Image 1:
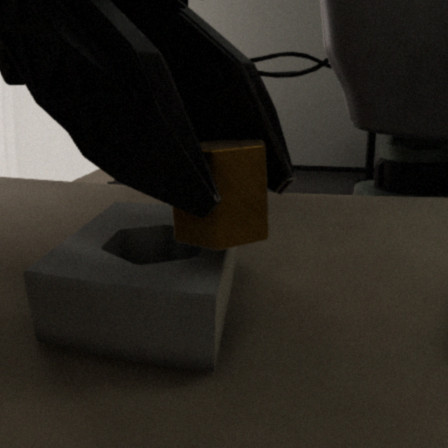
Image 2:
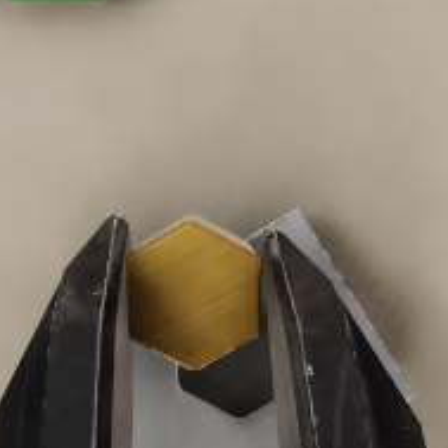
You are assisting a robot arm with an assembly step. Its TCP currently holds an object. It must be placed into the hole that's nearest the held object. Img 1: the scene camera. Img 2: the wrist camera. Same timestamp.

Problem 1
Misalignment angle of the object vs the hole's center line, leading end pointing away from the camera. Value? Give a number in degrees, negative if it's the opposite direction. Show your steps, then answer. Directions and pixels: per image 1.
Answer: If it were straight, the object would be seen about 69° from end-on
It's seen about 72° from end-on
Its back end leans 72 - 69 = 3° away from the camera, so its leading end points towards the camera
Final answer: -3
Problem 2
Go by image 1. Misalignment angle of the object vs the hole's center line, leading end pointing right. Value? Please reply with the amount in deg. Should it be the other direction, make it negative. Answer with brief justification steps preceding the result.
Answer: Leading end at (223, 233)
20 mm back along its center line: (218, 144)
If it were straight, that would be at (224, 144)
The difference has a component of 6.1 px left
At about 4.7 px/mm, that's 6.1 / 4.7 = 1.3 mm
Its back end leans asin(1.3 / 20) = 4° that way, so its leading end points right
Final answer: 4
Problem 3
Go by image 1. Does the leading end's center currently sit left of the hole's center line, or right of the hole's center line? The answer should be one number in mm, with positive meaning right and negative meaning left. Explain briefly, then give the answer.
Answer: Leading end at (223, 233), hole at (154, 242)
Gap along the axis ≈ 3.4 mm
Pushed straight in, it lands at (223, 247)
Its miss has a component of 68.9 px right
Scale that way ≈ 4.37 px/mm
Offset = 68.9 / 4.37 = 15.8 mm
Final answer: 15.8
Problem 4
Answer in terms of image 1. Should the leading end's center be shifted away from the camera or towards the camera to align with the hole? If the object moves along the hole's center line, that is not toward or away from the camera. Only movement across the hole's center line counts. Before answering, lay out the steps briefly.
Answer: Leading end at (223, 233), hole at (154, 242)
Gap along the axis ≈ 3.4 mm
Pushed straight in, it lands at (223, 247)
Its miss has a component of 5.9 px towards the camera
Scale that way ≈ 1.68 px/mm
Offset = 5.9 / 1.68 = 3.5 mm
Final answer: away
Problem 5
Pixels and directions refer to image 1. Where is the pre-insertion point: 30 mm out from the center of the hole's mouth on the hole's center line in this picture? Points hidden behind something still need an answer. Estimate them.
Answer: (151, 112)
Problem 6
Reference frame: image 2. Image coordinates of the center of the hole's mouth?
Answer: (241, 360)
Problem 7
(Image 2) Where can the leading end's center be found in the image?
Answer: (193, 280)
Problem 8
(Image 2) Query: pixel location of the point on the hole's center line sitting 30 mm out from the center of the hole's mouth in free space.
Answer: (250, 386)
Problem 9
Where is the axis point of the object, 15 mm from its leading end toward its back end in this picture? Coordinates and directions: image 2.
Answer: (192, 292)
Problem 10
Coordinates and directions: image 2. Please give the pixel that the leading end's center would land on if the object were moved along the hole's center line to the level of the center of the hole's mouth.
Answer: (193, 279)
